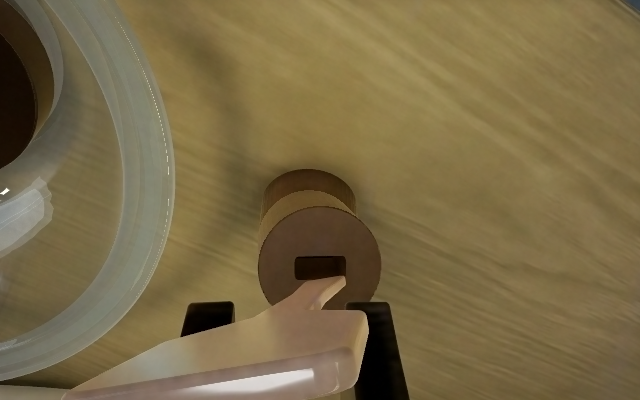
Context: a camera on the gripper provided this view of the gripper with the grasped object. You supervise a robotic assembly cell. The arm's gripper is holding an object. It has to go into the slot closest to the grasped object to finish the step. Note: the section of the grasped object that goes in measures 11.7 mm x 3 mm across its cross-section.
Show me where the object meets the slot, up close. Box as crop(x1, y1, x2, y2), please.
crop(250, 240, 370, 360)
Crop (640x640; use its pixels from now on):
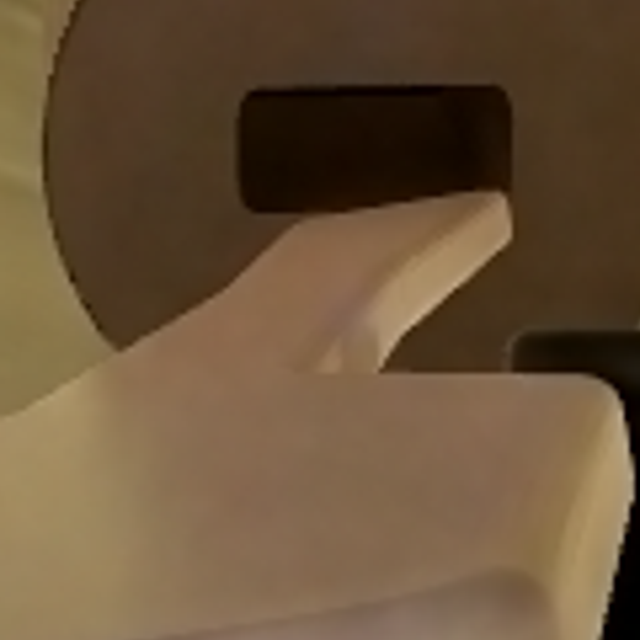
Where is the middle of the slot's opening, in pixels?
(375, 148)
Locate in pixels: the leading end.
(404, 230)
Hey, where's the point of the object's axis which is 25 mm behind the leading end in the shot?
(371, 259)
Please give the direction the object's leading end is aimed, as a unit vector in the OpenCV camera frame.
[0.07, 0.07, 1.00]
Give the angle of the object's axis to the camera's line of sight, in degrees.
5
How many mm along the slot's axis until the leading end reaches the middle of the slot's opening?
Hard to tell from nearly end-on: roughly 5 to 27 mm. A look from the side would help.
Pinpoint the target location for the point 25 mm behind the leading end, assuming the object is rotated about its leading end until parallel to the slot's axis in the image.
(457, 359)
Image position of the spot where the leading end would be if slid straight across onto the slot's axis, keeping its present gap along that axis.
(404, 217)
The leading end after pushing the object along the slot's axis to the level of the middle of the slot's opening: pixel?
(375, 160)
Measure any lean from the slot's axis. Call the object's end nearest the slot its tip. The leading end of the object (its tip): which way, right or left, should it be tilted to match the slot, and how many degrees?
Left, 9°
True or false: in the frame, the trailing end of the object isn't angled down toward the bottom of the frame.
True
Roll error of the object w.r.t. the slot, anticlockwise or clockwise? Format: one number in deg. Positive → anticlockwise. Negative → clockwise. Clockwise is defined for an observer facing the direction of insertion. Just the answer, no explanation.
9
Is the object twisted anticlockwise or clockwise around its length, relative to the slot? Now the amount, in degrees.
9° anticlockwise
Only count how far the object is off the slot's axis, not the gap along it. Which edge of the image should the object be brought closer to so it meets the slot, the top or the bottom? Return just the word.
top
